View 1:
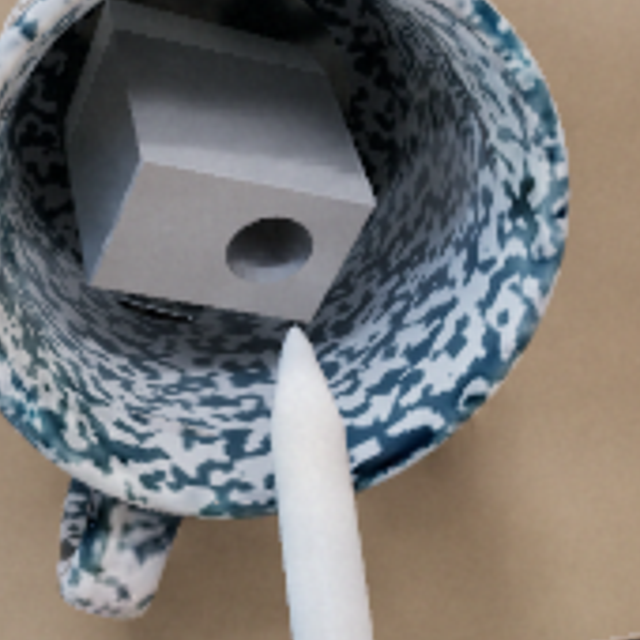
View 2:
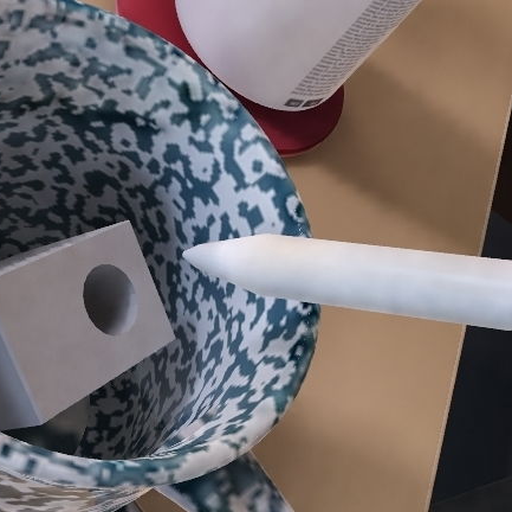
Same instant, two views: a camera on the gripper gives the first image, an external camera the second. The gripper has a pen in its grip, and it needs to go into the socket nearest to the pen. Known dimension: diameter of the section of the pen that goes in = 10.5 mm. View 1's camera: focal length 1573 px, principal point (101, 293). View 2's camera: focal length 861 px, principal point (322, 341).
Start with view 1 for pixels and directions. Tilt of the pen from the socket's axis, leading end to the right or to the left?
Right

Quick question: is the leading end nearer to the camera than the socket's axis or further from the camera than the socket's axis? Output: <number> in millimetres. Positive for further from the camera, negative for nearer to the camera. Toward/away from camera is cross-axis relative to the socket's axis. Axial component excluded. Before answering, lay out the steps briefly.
View 1: leading end at (294, 328), socket at (269, 250)
View 2: leading end at (184, 254), socket at (111, 299)
Let g be the gap along the axis, d the offset away from view 1's camera, and s the offset to the right in view 1
s ≈ 0.3 mm
In view 1 it looks 12.0 mm out along the axis: 0.68 g + 0.73 d = 12.0
In view 2 it looks -4.7 mm across the axis (down is positive): 0.71 d - 0.7 s = -4.7
Solving: g = 24.4 mm, d = -6.3 mm
Final answer: -6.3

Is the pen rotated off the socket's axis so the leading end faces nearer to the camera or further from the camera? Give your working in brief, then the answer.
Leading end at (294, 328)
30 mm back along its center line: (318, 521)
If it were straight, that would be at (340, 483)
The difference has a component of 40.9 px further from the camera
At about 4.55 px/mm, that's 40.9 / 4.55 = 9.0 mm
Its back end leans asin(9.0 / 30) = 17° that way, so its leading end points nearer to the camera
Final answer: Nearer

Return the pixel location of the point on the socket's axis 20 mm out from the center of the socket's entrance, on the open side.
(294, 337)

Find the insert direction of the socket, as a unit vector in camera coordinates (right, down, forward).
[-0.11, -0.68, 0.73]

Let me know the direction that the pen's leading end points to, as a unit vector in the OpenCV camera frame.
[-0.05, -0.88, 0.47]

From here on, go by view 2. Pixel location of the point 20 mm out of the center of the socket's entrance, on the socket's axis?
(187, 281)

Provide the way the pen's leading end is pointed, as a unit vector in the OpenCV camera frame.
[-0.91, -0.14, 0.38]

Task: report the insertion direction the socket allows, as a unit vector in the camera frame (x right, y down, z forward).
[-0.83, 0.14, 0.53]

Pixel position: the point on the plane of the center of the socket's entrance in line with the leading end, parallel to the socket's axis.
(89, 279)

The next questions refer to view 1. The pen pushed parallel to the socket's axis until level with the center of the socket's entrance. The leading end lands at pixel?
(262, 222)

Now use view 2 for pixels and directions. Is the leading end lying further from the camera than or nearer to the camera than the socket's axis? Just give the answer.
Nearer

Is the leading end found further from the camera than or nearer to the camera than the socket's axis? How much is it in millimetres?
Nearer, 4.1 mm

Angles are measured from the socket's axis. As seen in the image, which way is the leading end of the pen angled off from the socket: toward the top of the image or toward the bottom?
top

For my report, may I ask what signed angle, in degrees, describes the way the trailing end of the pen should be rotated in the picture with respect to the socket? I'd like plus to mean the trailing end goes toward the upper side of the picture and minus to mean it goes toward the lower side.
+18°
